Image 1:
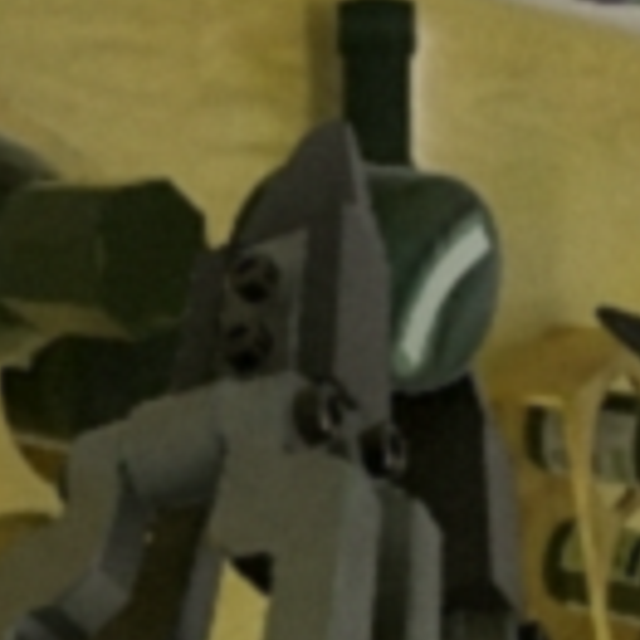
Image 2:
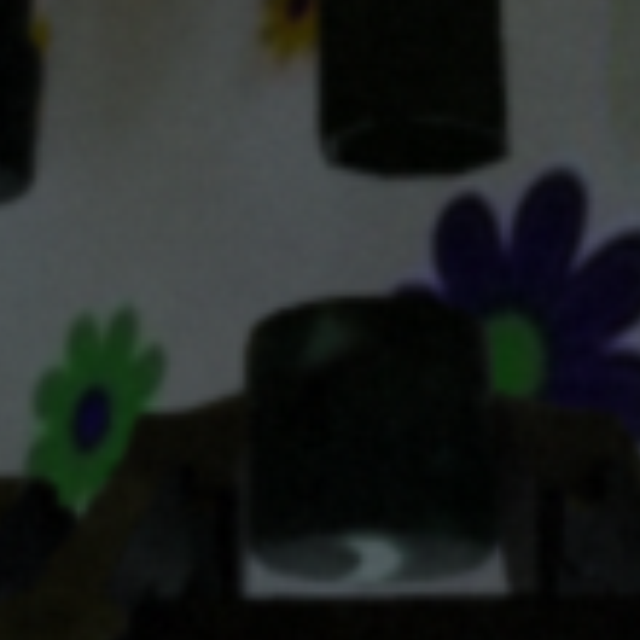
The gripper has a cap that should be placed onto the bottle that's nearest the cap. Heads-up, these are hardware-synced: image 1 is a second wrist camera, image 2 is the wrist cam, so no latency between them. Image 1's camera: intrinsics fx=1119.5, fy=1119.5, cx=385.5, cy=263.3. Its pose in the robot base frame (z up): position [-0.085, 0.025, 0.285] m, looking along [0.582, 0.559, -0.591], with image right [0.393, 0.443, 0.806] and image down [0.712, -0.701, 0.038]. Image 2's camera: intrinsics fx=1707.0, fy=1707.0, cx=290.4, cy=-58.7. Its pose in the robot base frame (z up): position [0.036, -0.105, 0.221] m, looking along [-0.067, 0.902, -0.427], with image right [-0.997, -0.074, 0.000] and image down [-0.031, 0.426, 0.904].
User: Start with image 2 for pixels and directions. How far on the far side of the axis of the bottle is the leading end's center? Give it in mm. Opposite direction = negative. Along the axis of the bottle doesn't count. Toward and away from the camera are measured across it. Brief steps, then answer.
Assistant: Image 2: leading end at (367, 330), bottle at (415, 150)
Image 1: leading end at (297, 259), bottle at (153, 258)
Let g be the gap along the axis, d the offset away from image 2's camera, and s the offset to the right in image 2
s ≈ -6.9 mm
In image 2 it looks 23.1 mm out along the axis: 0.95 g + 0.31 d = 23.1
In image 1 it looks -1.0 mm across the axis (down is positive): -0.81 d - 0.58 s = -1.0
Solving: g = 22.3 mm, d = 6.2 mm
So: 6.2
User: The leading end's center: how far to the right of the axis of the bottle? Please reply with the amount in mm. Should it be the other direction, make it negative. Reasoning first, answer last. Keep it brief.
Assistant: Leading end at (367, 330), bottle at (415, 150)
Gap along the axis ≈ 22.3 mm
Pushed straight on, it lands at (364, 165)
Its miss has a component of 51.5 px to the left
Scale that way ≈ 7.49 px/mm
Offset = 51.5 / 7.49 = 6.9 mm
So: -6.9
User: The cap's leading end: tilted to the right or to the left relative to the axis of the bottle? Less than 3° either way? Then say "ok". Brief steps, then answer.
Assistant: Leading end at (367, 330)
20 mm back along its center line: (371, 487)
If it were straight, that would be at (370, 491)
The difference has a component of 1.3 px to the right
At about 8.06 px/mm, that's 1.3 / 8.06 = 0.2 mm
Its tail end leans asin(0.2 / 20) = 1° that way, so its leading end points to the left
So: ok
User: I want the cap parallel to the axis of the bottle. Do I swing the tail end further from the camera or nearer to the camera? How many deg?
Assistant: 7° further
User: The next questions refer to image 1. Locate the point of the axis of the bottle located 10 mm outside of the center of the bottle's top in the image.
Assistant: (197, 260)
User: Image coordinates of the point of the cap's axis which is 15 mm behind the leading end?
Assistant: (369, 272)
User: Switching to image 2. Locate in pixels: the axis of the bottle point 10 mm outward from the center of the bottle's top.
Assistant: (417, 224)
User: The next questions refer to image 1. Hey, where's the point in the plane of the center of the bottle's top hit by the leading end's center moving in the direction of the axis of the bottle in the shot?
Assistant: (195, 254)
